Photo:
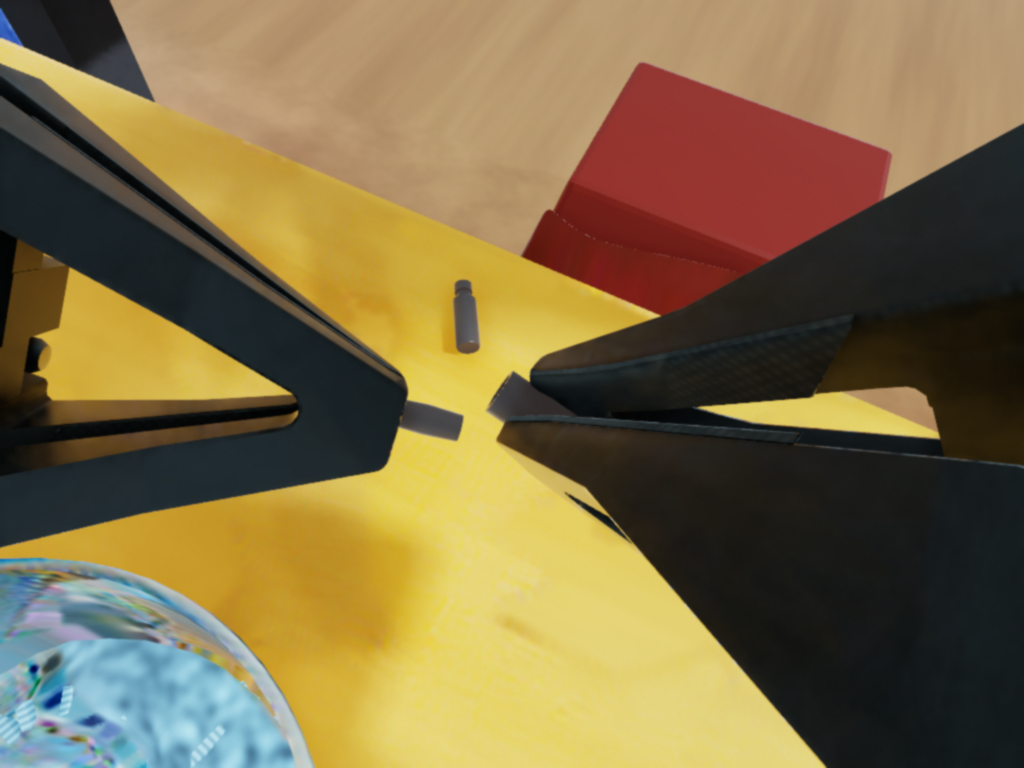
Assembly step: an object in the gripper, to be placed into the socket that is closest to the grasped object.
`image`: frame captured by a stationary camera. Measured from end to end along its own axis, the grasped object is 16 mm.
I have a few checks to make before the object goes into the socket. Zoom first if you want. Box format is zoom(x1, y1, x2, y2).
zoom(370, 350, 550, 530)
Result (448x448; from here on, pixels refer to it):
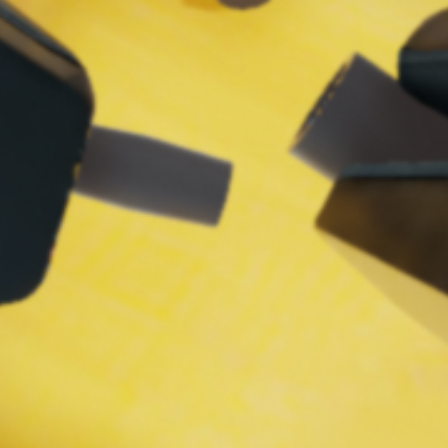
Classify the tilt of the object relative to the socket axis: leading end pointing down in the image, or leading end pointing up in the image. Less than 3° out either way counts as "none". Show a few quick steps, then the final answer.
Leading end at (223, 194)
10 mm back along its center line: (77, 157)
If it were straight, that would be at (98, 111)
The difference has a component of 49.1 px down in the image
At about 15.16 px/mm, that's 49.1 / 15.16 = 3.2 mm
Its tail end leans asin(3.2 / 10) = 19° that way, so its leading end points up in the image
So: up
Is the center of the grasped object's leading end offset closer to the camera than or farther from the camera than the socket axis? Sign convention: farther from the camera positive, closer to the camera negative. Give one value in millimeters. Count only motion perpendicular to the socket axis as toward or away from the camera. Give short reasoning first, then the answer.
Leading end at (223, 194), socket at (321, 101)
Gap along the axis ≈ 2.1 mm
Pushed straight in, it lands at (249, 211)
Its miss has a component of 1.8 px closer to the camera
Scale that way ≈ 1.06 px/mm
Offset = 1.8 / 1.06 = 1.7 mm
So: -1.7
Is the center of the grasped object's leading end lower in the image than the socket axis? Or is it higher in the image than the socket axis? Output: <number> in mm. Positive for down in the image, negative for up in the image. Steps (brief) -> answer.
Leading end at (223, 194), socket at (321, 101)
Gap along the axis ≈ 2.1 mm
Pushed straight in, it lands at (249, 211)
Its miss has a component of 131.4 px down in the image
Scale that way ≈ 14.75 px/mm
Offset = 131.4 / 14.75 = 8.9 mm
So: +8.9
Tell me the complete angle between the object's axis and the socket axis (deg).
19°
